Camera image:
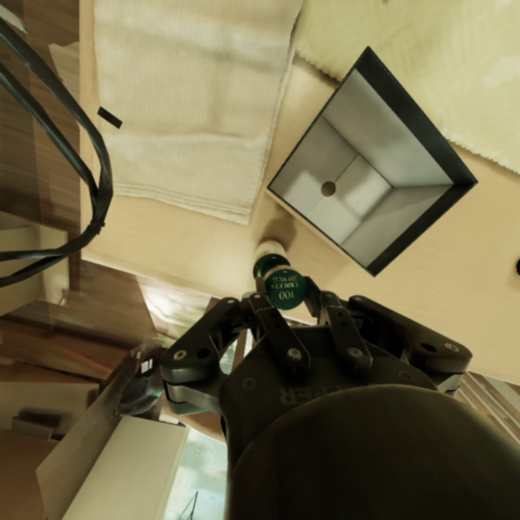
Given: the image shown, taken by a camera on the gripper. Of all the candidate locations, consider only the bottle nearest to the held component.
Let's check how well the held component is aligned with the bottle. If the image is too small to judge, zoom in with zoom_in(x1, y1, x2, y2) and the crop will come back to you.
zoom_in(240, 210, 340, 310)
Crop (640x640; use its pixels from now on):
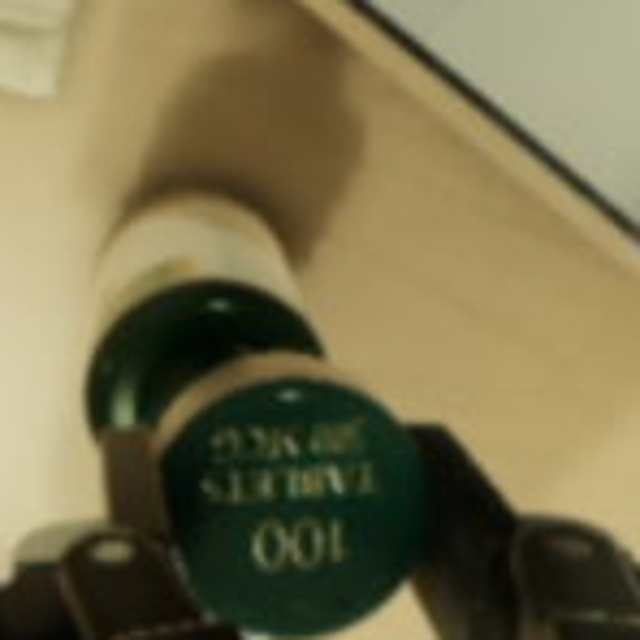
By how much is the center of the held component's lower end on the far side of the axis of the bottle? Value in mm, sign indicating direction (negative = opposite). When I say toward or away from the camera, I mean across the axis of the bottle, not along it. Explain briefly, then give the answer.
Leading end at [275, 477], bottle at [217, 455]
Gap along the axis ≈ 32.2 mm
Pushed straight on, it lands at [252, 390]
Its miss has a component of 56.7 px toward the camera
Scale that way ≈ 5.03 px/mm
Offset = 56.7 / 5.03 = 11.3 mm
So: -11.3
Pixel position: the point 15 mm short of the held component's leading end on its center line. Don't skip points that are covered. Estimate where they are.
[291, 518]
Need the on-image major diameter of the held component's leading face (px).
261 px
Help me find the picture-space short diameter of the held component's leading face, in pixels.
241 px
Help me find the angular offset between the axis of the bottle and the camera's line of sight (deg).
27°
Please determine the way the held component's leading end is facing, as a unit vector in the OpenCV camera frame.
[-0.02, -0.25, 0.97]
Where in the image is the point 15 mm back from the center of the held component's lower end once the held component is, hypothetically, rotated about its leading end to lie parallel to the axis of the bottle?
[288, 528]
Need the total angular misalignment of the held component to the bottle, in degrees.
6°
